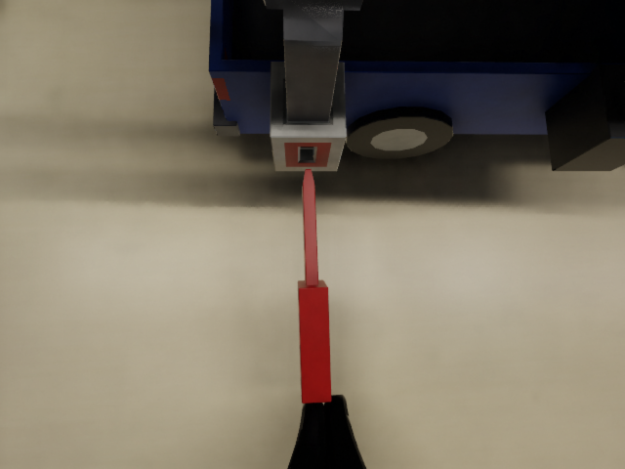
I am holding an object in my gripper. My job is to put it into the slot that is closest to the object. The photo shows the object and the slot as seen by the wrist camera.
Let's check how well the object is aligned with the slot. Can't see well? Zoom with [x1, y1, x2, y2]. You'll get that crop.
[230, 120, 380, 270]
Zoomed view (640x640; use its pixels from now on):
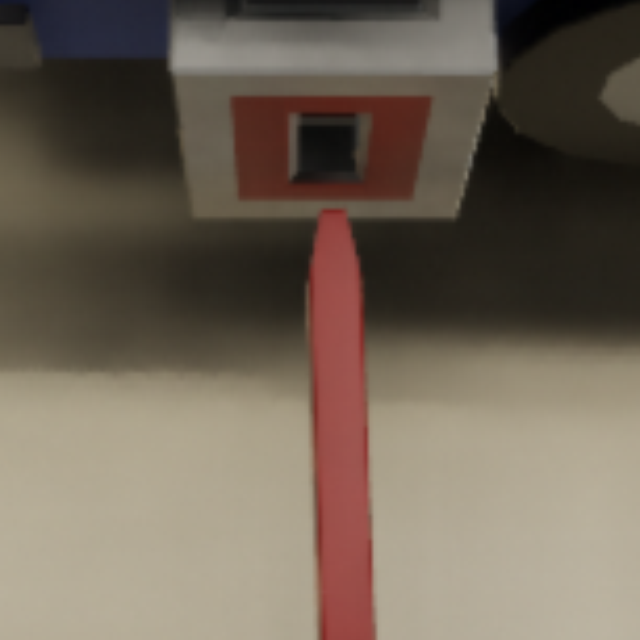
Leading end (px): (331, 213)
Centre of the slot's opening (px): (328, 149)

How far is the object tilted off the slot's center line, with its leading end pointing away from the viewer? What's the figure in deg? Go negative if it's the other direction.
-11.1

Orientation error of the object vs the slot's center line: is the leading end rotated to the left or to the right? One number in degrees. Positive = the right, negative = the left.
-1.5

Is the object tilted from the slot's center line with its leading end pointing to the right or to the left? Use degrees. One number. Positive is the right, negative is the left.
-1.5
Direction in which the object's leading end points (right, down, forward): [-0.03, -1.00, -0.02]

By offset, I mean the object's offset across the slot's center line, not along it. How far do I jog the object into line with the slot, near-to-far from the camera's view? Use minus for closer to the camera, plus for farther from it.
-5.4 mm

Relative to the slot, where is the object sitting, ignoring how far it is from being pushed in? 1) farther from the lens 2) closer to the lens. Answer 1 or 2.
1
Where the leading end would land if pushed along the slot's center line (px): (331, 174)
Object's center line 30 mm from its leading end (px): (342, 601)
